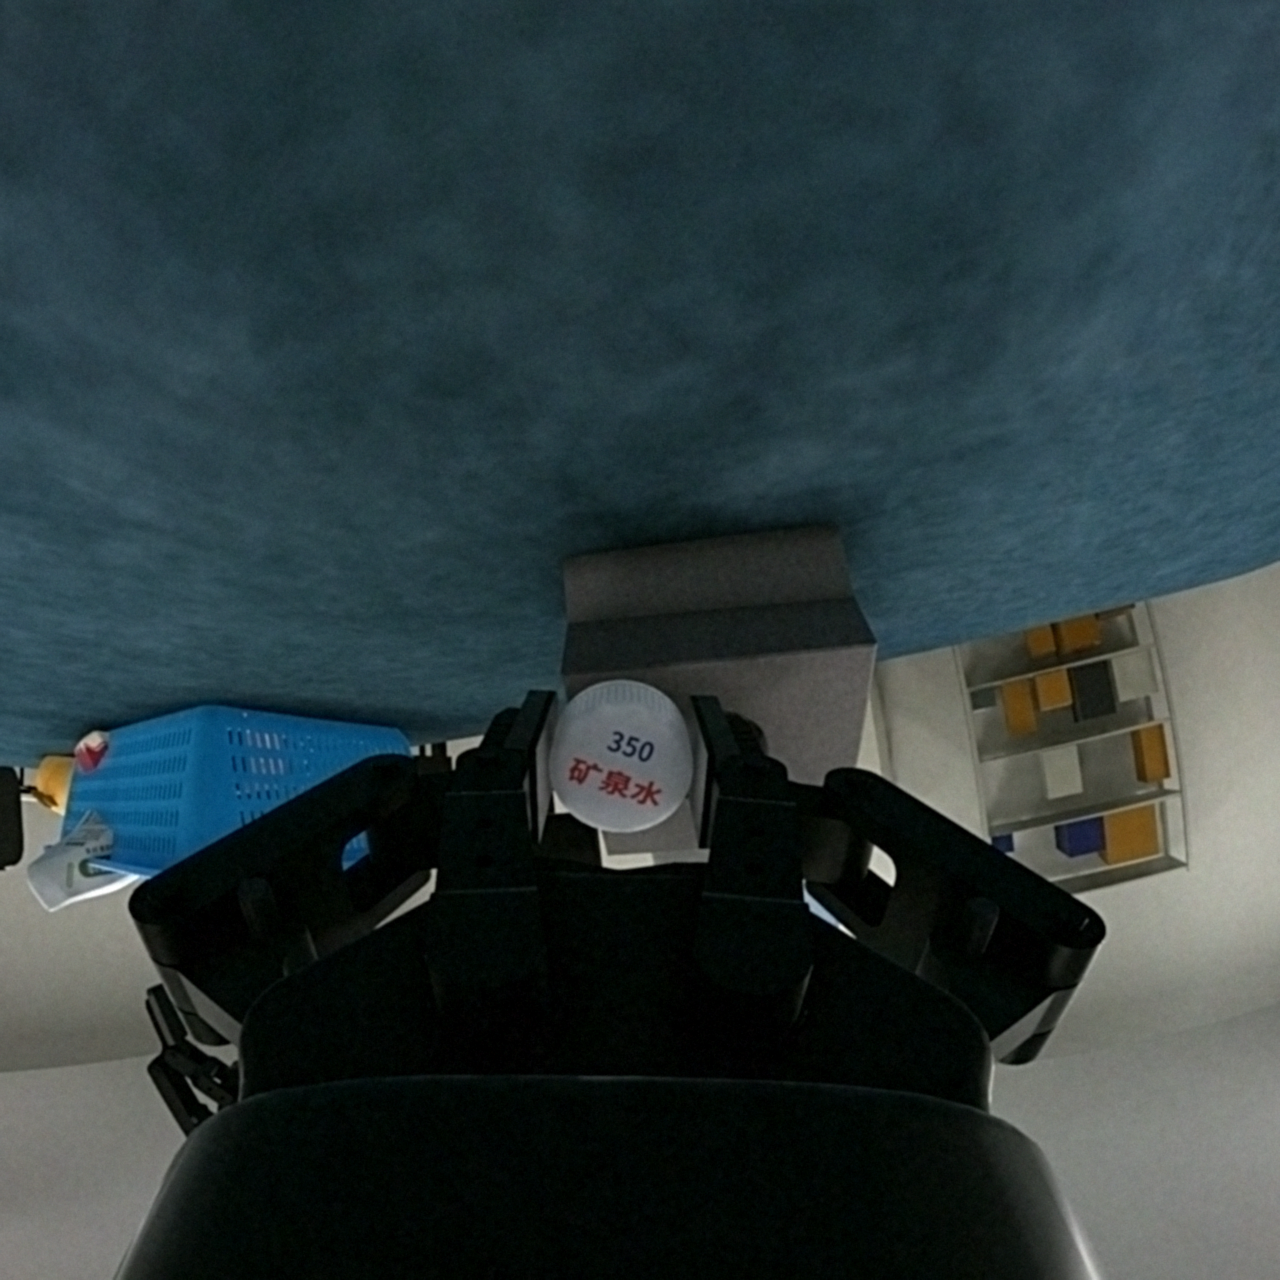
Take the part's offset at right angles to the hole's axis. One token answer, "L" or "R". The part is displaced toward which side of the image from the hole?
L
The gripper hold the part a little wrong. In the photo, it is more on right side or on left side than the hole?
Left side
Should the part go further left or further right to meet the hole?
right
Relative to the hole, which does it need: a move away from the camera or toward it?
away
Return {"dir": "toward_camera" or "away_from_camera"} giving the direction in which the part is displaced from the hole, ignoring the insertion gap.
{"dir": "toward_camera"}
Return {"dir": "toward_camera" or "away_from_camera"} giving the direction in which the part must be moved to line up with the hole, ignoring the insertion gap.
{"dir": "away_from_camera"}
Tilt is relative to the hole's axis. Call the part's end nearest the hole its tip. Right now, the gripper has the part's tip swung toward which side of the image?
Left
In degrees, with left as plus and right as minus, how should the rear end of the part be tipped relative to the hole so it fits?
+2.4°
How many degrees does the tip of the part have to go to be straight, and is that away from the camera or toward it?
23.7°, toward the camera
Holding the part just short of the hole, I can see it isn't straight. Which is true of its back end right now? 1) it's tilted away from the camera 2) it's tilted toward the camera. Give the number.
2
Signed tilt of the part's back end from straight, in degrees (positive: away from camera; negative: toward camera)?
-23.7°
